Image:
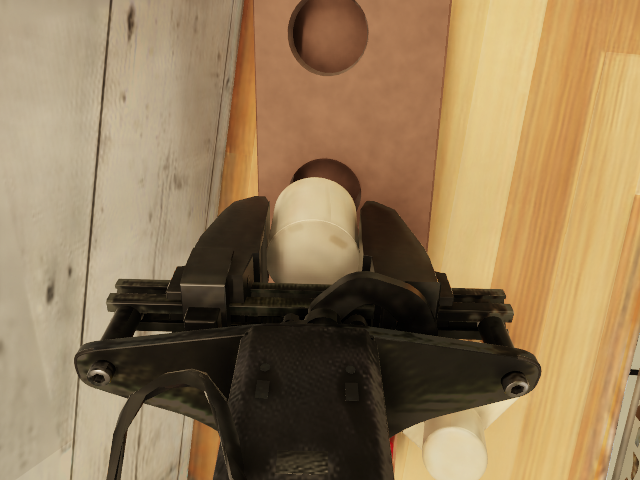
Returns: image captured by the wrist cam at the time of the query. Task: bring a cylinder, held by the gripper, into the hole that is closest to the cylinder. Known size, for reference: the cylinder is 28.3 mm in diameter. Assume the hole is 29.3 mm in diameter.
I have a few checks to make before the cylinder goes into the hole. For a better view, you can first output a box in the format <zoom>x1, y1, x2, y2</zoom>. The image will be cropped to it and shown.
<zoom>230, 100, 430, 300</zoom>
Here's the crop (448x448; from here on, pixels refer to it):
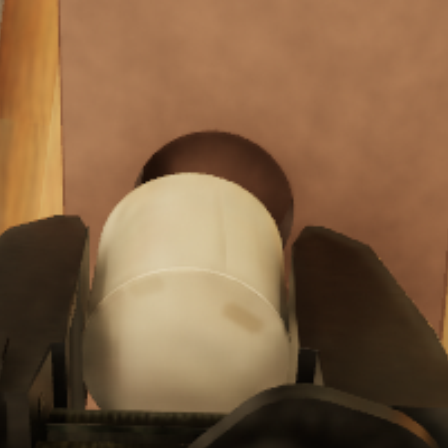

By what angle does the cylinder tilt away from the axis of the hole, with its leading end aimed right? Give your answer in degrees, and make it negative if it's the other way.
-4

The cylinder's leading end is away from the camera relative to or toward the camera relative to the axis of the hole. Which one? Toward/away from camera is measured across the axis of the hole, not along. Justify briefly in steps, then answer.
Leading end at (190, 256), hole at (212, 211)
Gap along the axis ≈ 30.9 mm
Pushed straight in, it lands at (202, 201)
Its miss has a component of 8.3 px toward the camera
Scale that way ≈ 5.37 px/mm
Offset = 8.3 / 5.37 = 1.5 mm
Final answer: toward

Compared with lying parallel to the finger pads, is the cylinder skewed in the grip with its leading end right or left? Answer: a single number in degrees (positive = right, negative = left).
1

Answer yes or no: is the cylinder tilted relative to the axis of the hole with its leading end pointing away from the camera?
no

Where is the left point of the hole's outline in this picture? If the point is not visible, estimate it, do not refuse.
(132, 195)

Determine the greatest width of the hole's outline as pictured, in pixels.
163

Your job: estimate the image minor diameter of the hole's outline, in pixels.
156

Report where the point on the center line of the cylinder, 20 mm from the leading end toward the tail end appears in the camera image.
(187, 322)

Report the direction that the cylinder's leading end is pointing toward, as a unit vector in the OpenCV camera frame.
[0.01, -0.51, 0.86]

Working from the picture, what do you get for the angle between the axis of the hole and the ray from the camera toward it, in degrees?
17

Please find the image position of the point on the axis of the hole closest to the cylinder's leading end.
(201, 267)
